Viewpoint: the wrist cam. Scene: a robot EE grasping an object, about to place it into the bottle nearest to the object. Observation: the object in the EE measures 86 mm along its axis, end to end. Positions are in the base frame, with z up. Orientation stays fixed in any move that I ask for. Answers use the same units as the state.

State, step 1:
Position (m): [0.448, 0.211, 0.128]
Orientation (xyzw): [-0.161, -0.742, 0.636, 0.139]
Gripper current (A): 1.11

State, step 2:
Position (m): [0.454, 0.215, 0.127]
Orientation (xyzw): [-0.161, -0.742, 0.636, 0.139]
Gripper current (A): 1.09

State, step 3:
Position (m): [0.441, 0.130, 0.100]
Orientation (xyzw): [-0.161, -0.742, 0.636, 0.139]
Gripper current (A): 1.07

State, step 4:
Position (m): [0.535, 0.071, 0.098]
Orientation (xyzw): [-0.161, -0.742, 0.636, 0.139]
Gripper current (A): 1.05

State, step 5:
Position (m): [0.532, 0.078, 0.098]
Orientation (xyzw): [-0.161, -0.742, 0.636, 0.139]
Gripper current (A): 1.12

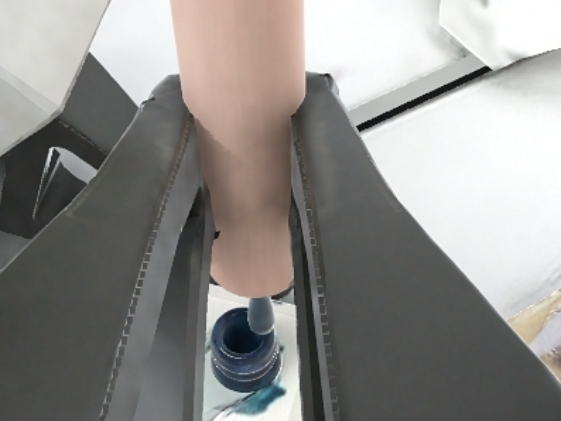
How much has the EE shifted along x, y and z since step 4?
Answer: [-0.003, 0.007, 0.000]

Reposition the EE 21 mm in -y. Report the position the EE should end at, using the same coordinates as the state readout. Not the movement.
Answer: [0.532, 0.057, 0.098]
